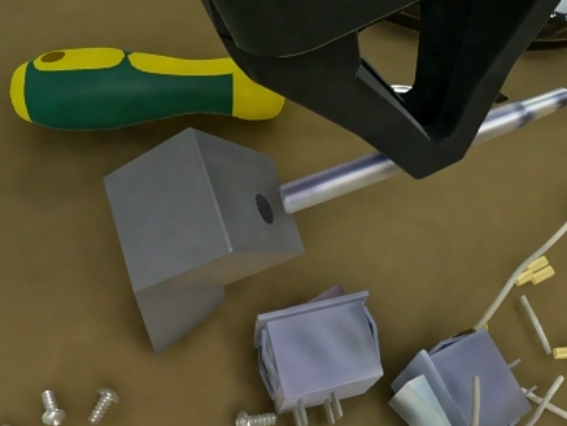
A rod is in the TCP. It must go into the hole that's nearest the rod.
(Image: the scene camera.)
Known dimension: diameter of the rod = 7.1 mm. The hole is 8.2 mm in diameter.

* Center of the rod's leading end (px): [281, 200]
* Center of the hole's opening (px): [264, 208]
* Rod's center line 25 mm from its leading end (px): [375, 167]
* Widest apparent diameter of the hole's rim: 33 px
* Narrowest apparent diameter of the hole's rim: 12 px
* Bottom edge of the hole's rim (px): [271, 224]
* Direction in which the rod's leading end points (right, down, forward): [-0.93, 0.33, 0.16]
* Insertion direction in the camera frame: [-0.75, 0.38, 0.54]
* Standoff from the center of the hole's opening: 4.7 mm
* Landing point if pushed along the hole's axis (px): [265, 208]
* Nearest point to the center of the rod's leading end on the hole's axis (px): [281, 201]

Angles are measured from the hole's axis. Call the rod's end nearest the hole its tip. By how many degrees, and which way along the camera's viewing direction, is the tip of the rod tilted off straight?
24° toward the camera

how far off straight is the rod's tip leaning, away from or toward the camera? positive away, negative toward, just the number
-24°

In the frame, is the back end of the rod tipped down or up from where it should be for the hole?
down

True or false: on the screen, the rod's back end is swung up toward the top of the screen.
False
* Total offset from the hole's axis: 0.4 mm
